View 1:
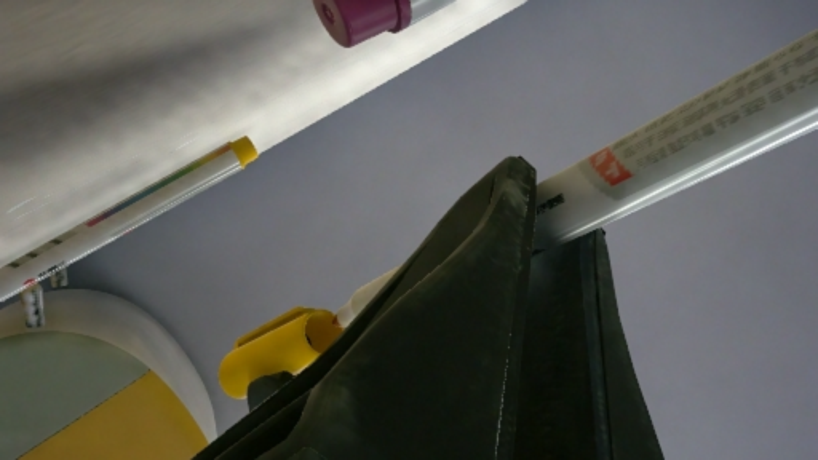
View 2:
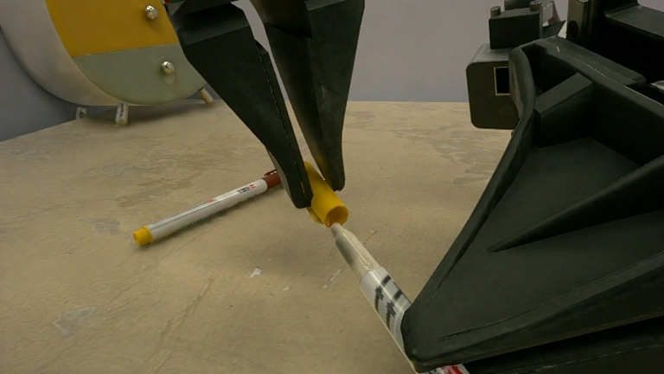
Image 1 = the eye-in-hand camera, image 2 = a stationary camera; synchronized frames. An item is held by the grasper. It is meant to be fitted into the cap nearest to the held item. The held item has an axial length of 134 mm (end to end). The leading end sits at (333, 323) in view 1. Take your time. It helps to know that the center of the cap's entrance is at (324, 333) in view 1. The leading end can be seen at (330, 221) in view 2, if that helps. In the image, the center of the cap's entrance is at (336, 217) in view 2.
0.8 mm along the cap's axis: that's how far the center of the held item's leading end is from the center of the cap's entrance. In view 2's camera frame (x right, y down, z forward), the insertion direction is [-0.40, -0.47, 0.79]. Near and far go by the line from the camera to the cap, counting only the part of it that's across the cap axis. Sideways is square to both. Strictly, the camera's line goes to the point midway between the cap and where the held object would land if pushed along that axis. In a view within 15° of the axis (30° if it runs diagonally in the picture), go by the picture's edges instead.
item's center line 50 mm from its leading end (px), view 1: (483, 247)
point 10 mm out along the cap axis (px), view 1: (348, 320)
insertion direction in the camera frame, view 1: [-0.58, 0.34, 0.74]
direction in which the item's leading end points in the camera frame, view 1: [-0.58, 0.34, 0.74]
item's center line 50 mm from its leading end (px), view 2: (400, 317)
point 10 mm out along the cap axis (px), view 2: (347, 231)
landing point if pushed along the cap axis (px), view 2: (329, 219)
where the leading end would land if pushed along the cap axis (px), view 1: (331, 324)
